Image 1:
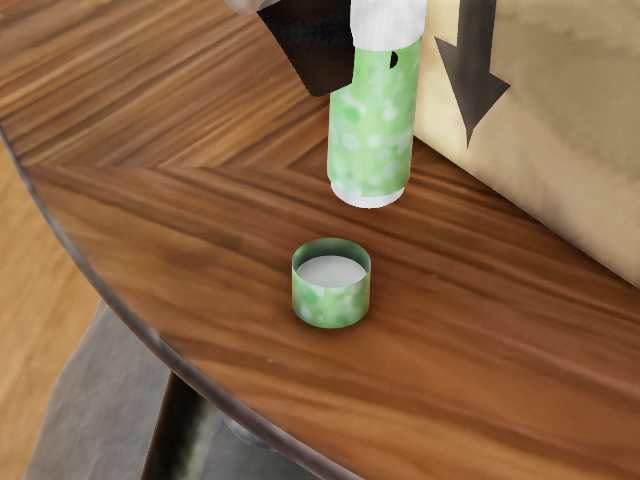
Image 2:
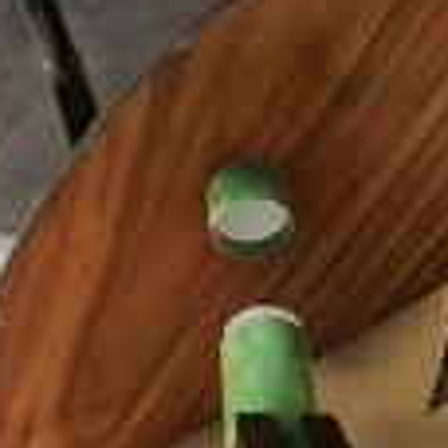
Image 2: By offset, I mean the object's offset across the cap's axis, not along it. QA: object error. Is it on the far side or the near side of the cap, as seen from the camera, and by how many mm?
Far side, 7.5 mm

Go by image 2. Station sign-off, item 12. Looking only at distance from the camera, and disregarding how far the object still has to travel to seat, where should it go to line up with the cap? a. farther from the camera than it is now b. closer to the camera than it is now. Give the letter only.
b
